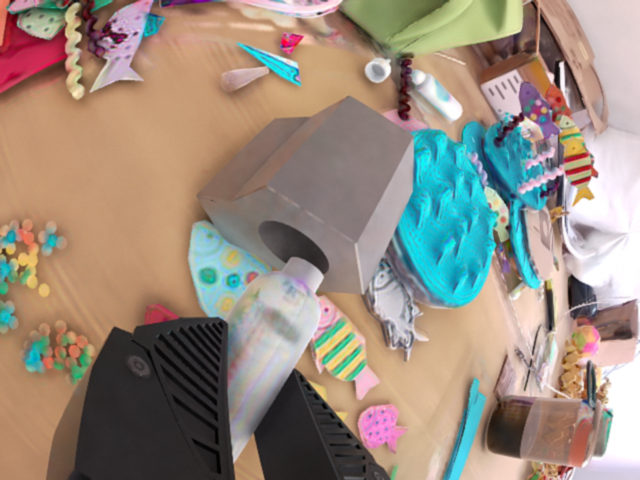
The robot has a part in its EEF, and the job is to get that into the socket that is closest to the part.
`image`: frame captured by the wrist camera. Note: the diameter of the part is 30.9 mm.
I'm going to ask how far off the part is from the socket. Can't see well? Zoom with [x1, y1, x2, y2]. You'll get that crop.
[150, 170, 410, 430]
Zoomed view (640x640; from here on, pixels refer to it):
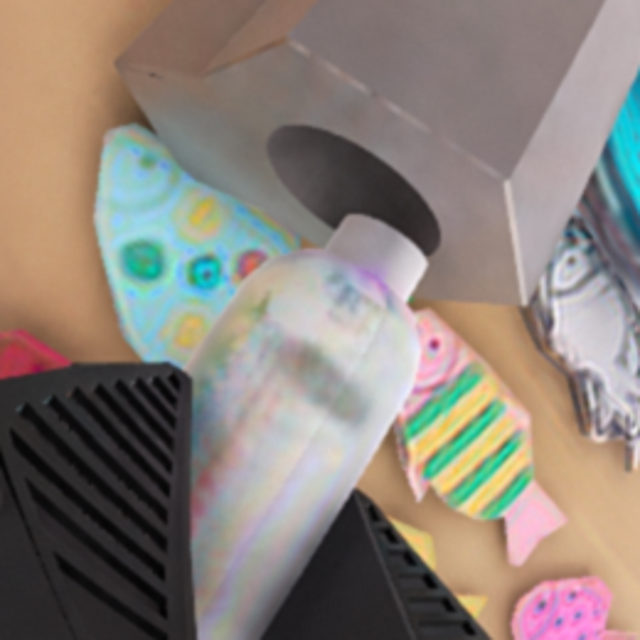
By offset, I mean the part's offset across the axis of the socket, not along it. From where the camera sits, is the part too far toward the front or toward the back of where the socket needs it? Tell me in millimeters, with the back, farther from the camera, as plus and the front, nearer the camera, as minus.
+5 mm
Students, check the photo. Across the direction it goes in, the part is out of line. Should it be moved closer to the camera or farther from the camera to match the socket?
Closer
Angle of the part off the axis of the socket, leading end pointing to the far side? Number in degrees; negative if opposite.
-3
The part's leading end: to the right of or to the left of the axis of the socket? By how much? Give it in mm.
Right, 9 mm
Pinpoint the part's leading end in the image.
[385, 243]
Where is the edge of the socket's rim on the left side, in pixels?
[267, 140]
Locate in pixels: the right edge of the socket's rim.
[435, 251]
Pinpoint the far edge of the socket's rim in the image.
[333, 228]
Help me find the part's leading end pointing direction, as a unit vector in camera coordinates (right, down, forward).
[0.49, -0.76, 0.44]
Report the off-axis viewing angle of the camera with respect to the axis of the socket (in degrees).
66°
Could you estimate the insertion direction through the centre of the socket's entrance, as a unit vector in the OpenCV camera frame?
[0.47, -0.74, 0.48]
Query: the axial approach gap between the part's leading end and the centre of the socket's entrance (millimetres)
2 mm
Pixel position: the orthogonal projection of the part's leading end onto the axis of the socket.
[345, 203]
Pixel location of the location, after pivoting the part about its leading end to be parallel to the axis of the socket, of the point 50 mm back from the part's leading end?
[215, 511]
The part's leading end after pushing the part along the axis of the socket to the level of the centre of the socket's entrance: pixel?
[389, 236]
